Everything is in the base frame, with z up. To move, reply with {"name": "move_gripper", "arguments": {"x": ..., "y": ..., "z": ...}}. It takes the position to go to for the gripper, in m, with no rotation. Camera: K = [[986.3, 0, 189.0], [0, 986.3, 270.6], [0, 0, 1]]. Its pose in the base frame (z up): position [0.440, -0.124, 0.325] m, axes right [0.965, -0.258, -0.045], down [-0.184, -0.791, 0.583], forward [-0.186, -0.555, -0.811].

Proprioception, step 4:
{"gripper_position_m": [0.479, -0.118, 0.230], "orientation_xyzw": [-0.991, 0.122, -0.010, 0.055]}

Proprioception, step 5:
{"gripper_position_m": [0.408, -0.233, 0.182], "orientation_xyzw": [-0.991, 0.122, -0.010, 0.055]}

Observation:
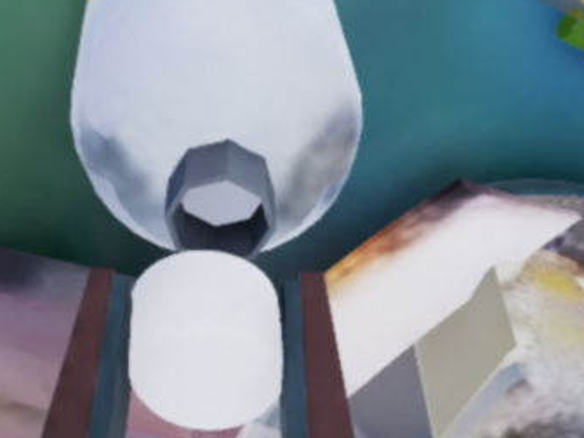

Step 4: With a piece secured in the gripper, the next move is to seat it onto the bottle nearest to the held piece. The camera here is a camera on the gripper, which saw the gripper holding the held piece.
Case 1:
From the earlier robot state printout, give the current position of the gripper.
[0.408, -0.233, 0.182]
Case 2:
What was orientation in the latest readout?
[-0.991, 0.122, -0.010, 0.055]
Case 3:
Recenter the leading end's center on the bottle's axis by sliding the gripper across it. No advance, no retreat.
{"name": "move_gripper", "arguments": {"x": 0.411, "y": -0.231, "z": 0.182}}
